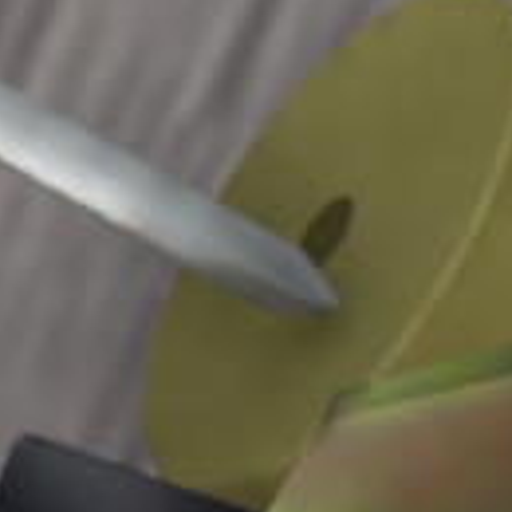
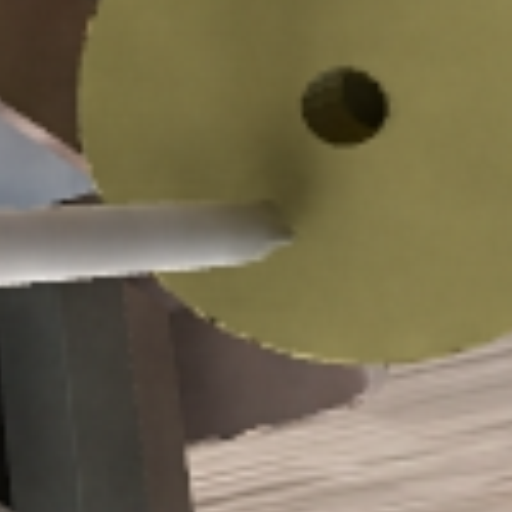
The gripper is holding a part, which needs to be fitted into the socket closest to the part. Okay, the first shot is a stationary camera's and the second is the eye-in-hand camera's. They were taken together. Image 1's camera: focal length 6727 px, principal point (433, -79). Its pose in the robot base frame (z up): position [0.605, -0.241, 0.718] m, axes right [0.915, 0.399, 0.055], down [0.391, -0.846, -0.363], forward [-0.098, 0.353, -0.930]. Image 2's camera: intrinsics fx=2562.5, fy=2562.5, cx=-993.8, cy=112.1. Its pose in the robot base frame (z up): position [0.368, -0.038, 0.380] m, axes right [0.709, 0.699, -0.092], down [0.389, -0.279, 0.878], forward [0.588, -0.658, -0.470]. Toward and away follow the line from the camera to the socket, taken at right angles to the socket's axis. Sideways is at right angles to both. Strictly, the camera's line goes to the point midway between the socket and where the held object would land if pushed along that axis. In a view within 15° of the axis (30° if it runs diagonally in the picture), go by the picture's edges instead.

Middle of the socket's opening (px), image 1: (324, 234)
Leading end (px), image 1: (333, 308)
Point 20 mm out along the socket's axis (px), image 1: (99, 87)
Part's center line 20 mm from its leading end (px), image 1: (85, 170)
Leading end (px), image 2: (284, 229)
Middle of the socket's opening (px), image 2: (344, 107)
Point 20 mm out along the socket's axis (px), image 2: (269, 136)
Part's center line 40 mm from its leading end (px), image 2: (78, 243)
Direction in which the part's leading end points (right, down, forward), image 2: [0.71, 0.01, 0.71]
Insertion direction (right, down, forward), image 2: [0.66, -0.11, 0.75]
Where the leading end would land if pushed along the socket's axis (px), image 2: (286, 227)
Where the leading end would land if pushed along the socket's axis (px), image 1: (341, 313)

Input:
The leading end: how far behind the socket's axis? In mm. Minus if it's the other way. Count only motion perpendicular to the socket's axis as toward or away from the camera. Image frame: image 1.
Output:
-9.9

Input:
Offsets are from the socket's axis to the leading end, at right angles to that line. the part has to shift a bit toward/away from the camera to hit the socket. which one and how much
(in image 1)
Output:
away, 9.9 mm

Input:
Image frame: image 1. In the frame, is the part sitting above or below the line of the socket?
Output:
Below

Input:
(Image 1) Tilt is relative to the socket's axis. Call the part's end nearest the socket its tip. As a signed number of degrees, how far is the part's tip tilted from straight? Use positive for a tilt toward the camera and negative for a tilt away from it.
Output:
+6.5°

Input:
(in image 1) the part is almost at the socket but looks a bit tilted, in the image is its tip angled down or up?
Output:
its tip is angled up.

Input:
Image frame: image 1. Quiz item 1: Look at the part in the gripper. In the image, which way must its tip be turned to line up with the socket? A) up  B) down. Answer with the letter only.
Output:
B

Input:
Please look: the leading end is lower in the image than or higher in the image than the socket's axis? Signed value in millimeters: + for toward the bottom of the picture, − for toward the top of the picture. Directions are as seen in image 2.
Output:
6.7

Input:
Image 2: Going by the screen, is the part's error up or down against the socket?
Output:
The error is down on the screen.
